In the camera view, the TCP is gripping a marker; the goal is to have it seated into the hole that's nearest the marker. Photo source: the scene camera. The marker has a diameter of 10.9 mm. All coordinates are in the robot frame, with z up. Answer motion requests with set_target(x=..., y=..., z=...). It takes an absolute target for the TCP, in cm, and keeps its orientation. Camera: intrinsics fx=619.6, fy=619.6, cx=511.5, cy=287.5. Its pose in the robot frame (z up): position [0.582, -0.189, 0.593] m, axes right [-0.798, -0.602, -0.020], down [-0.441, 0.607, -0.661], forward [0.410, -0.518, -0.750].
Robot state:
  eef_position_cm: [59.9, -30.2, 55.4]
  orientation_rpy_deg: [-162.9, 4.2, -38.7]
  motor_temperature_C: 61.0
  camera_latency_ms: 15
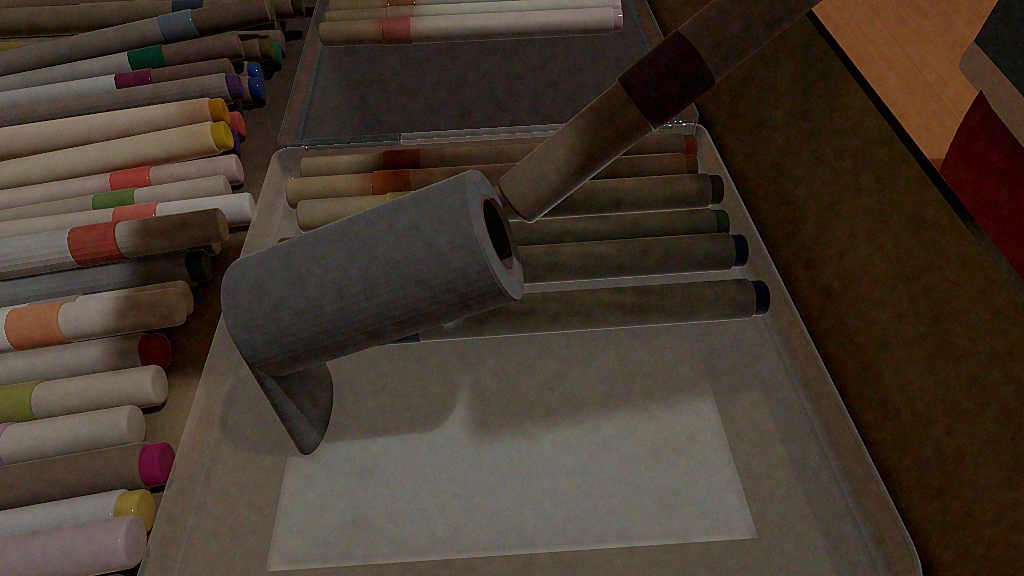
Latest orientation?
[-162.9, 4.2, -38.7]
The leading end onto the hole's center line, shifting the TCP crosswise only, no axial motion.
set_target(x=59.6, y=-29.9, z=55.2)
